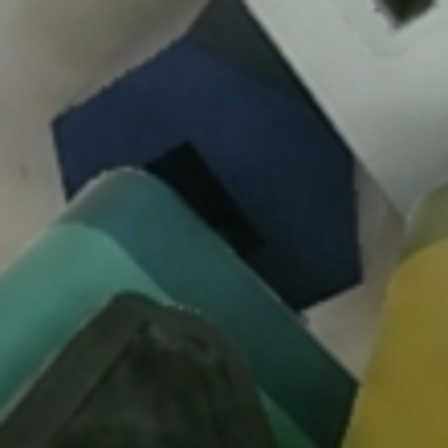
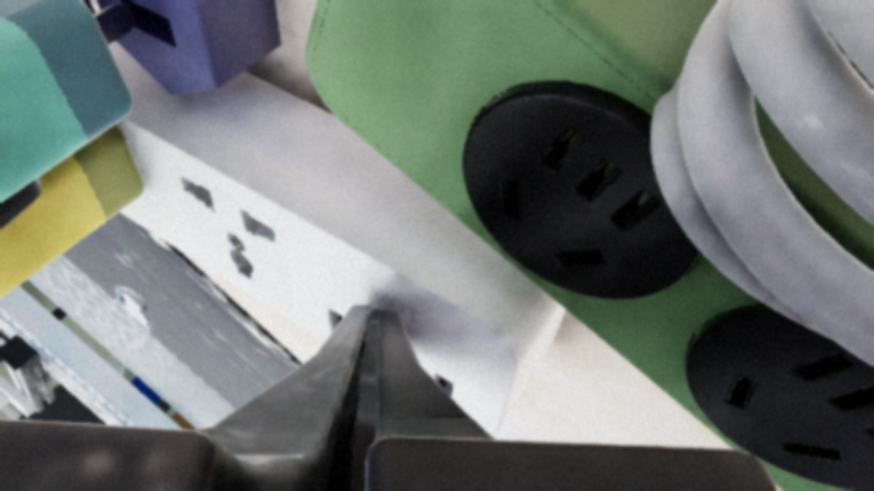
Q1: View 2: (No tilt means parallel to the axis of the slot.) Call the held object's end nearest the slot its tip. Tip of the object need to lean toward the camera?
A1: Yes

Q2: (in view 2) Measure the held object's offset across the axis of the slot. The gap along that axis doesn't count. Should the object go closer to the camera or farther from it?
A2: Closer

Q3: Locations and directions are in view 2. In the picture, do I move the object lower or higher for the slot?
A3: Move it lower in the picture.

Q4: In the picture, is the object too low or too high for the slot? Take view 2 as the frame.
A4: It's too high in the picture.

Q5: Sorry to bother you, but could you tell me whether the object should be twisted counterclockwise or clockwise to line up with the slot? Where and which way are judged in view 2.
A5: Clockwise

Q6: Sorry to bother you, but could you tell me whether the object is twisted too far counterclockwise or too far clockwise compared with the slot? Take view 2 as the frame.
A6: Counterclockwise
